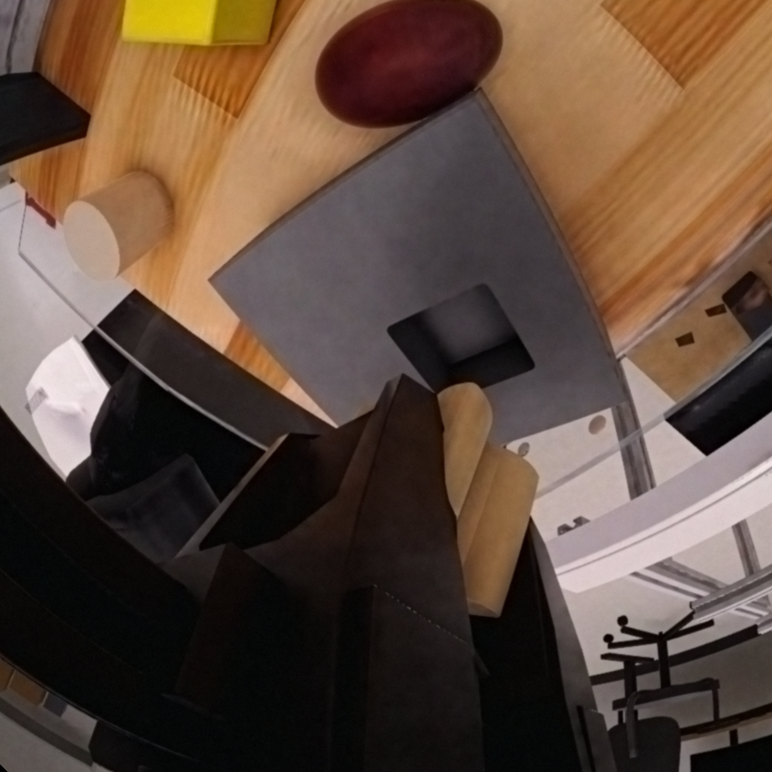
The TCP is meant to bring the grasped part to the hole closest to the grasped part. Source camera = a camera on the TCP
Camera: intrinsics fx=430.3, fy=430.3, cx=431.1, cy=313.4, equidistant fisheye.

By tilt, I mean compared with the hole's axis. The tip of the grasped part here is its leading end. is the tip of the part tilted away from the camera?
no
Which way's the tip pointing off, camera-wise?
Toward the camera.
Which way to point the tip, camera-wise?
Away from the camera.
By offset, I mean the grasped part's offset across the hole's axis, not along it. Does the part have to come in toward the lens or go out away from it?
out
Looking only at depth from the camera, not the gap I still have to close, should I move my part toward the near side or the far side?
Toward the far side.
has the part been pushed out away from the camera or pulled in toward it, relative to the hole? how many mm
pulled in toward the camera, 4.0 mm
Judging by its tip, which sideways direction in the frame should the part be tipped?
Left
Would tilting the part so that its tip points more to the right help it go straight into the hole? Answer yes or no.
no
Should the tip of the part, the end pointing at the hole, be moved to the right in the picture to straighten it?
No
